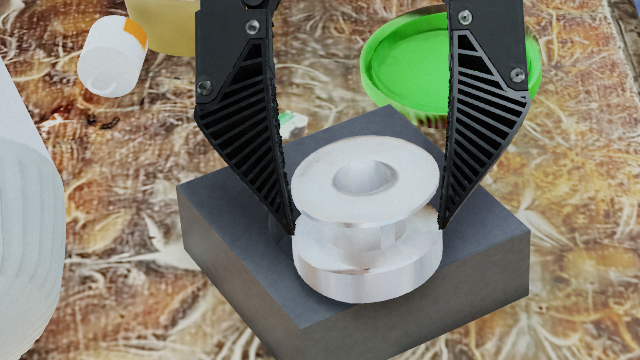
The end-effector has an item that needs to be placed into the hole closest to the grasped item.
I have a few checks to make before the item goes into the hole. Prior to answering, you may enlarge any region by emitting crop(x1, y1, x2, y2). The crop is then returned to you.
crop(210, 30, 540, 360)
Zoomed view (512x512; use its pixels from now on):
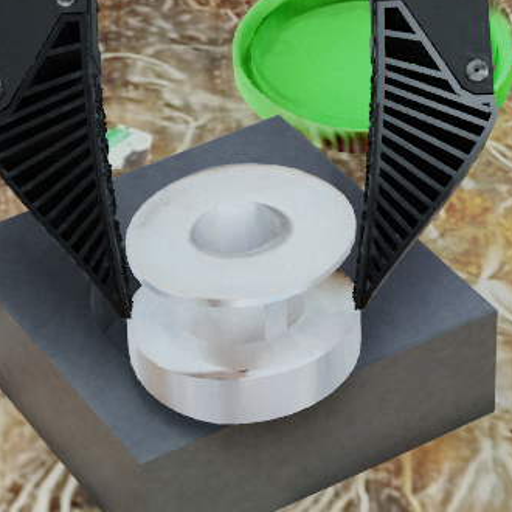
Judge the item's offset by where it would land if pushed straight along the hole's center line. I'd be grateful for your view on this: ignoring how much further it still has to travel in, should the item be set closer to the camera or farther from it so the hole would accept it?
farther
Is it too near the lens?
Yes
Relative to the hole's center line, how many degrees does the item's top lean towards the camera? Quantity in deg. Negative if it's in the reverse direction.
-4
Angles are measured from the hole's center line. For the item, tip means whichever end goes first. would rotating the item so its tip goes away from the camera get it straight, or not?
yes
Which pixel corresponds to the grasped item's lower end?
x=240, y=347
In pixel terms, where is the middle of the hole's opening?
x=199, y=297
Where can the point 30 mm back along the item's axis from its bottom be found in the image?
x=235, y=233
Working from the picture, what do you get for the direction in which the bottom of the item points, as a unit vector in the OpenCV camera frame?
[0.05, 0.83, 0.55]
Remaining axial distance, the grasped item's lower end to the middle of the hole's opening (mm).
5 mm
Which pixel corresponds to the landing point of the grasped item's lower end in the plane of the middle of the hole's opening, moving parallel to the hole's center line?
x=241, y=364
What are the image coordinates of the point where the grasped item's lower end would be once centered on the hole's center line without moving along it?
x=198, y=281
